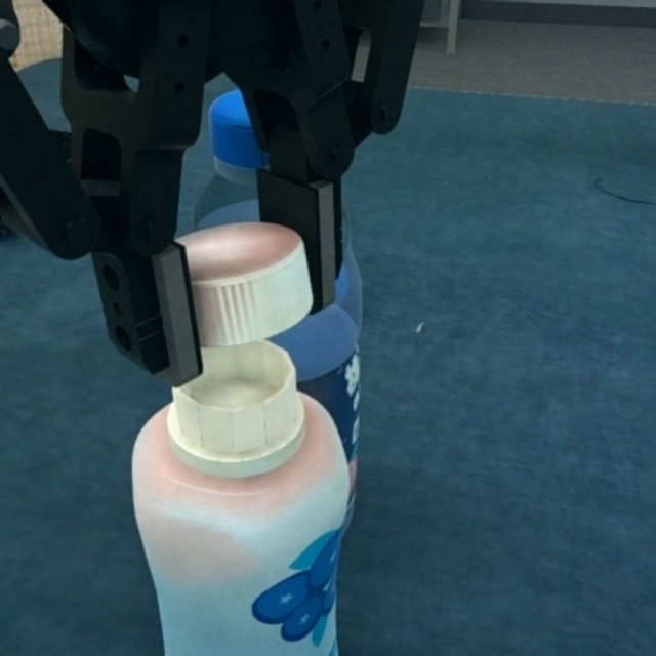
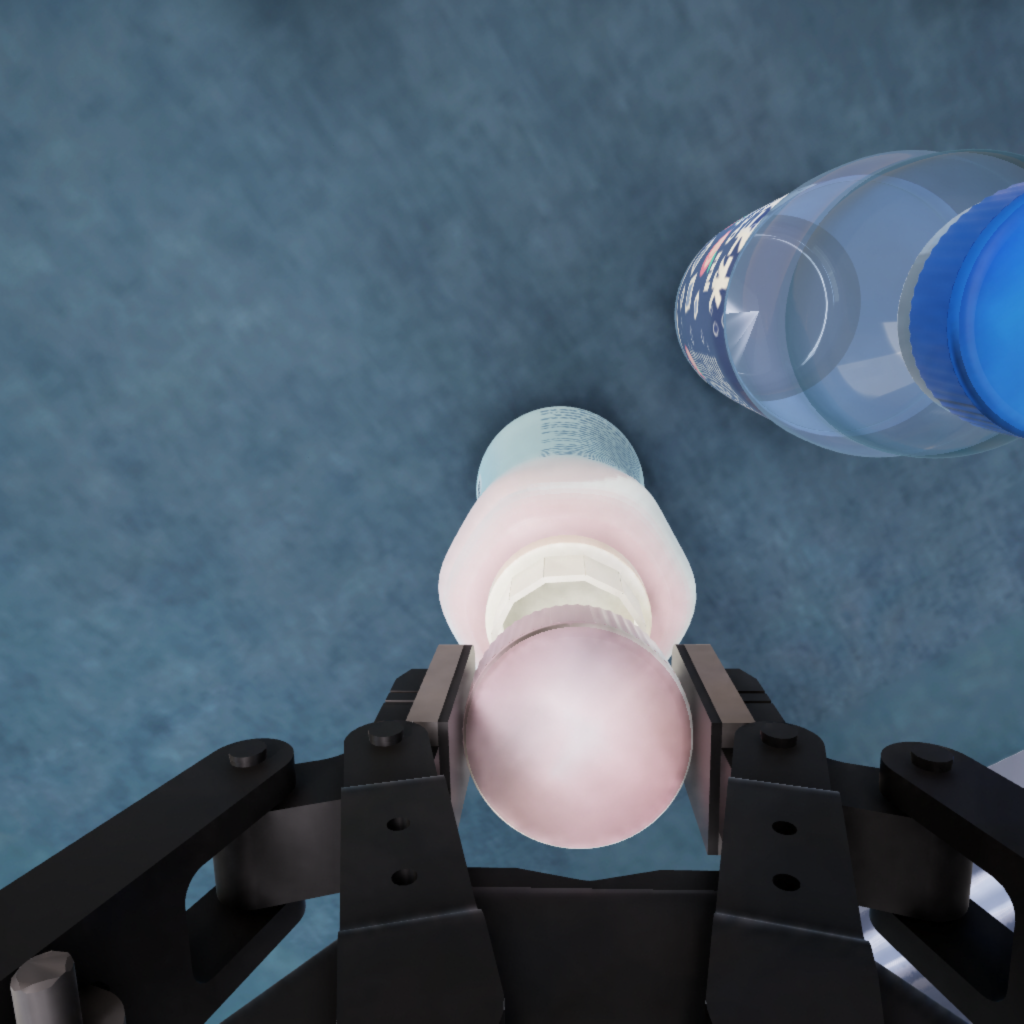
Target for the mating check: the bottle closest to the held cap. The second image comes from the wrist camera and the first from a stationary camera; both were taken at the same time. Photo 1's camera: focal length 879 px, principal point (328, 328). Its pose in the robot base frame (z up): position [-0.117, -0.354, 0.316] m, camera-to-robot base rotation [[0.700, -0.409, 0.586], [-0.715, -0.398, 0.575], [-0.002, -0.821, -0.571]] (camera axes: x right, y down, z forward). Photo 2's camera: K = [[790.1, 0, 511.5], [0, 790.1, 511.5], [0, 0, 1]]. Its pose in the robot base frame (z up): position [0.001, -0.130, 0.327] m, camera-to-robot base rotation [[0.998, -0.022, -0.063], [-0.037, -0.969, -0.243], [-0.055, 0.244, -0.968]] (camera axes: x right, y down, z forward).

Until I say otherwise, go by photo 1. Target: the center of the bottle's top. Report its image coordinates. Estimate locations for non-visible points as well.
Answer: (233, 371)
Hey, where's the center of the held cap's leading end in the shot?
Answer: (236, 312)
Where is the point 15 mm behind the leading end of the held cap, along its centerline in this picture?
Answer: (226, 259)
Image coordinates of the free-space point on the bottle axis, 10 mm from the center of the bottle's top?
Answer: (230, 342)
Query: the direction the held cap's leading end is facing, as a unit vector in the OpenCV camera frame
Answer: [0.13, 0.89, 0.44]
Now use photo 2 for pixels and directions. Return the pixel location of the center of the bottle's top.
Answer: (569, 648)
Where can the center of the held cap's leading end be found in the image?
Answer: (573, 707)
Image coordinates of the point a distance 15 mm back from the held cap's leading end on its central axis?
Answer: (576, 733)
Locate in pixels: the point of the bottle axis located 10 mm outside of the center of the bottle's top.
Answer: (570, 668)
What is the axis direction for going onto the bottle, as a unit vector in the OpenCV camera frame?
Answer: [0.06, -0.24, 0.97]
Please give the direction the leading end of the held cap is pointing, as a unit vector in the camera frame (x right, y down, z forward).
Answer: [0.05, -0.05, 1.00]
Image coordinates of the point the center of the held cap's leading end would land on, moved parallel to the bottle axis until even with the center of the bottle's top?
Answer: (571, 661)
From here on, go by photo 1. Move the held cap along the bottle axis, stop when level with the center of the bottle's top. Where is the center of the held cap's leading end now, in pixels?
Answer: (241, 375)
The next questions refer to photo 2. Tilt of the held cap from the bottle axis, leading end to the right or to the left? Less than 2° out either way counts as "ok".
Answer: ok
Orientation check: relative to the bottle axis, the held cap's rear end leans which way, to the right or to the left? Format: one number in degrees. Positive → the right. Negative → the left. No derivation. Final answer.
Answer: 1
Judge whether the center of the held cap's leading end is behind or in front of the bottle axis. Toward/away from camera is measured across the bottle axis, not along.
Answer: behind
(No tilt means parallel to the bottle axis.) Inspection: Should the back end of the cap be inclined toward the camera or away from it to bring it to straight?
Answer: The back end should be inclined 11° away from the camera.
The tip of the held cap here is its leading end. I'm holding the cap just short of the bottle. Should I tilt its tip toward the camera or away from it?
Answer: Toward the camera.
